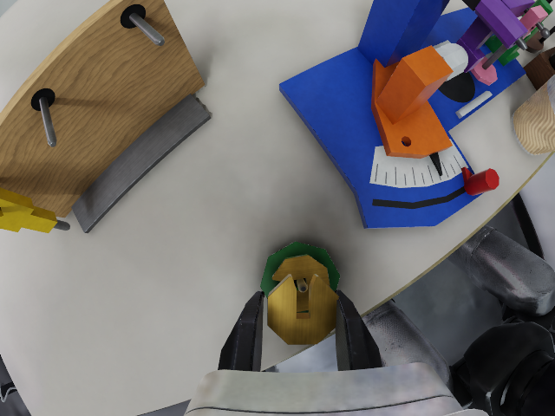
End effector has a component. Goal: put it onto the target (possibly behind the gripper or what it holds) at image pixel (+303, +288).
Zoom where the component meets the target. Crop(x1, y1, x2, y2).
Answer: crop(250, 270, 350, 370)
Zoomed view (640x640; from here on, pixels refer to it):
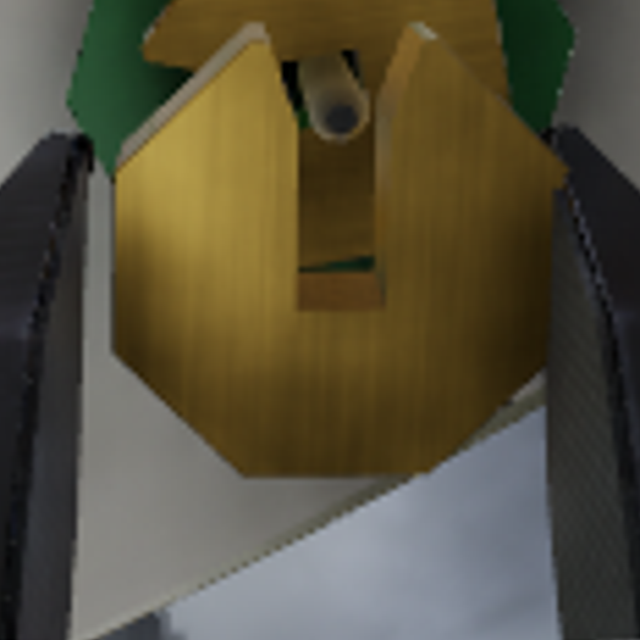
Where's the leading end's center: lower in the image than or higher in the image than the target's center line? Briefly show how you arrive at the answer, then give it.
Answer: Leading end at [331, 230], target at [340, 117]
Gap along the axis ≈ 9.9 mm
Pushed straight on, it lands at [325, 206]
Its miss has a component of 88.9 px down in the image
Scale that way ≈ 10.73 px/mm
Offset = 88.9 / 10.73 = 8.3 mm
Answer: Lower
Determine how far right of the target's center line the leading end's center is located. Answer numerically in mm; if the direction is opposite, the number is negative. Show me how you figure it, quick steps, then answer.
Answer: Leading end at [331, 230], target at [340, 117]
Gap along the axis ≈ 9.9 mm
Pushed straight on, it lands at [325, 206]
Its miss has a component of 14.5 px left
Scale that way ≈ 10.97 px/mm
Offset = 14.5 / 10.97 = 1.3 mm
Answer: -1.3
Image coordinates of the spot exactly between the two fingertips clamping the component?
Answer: [338, 134]
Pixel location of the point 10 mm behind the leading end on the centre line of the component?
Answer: [339, 257]
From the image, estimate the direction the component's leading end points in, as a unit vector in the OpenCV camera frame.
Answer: [0.03, 0.13, 0.99]
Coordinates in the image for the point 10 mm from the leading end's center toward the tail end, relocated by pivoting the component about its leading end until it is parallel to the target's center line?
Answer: [339, 258]
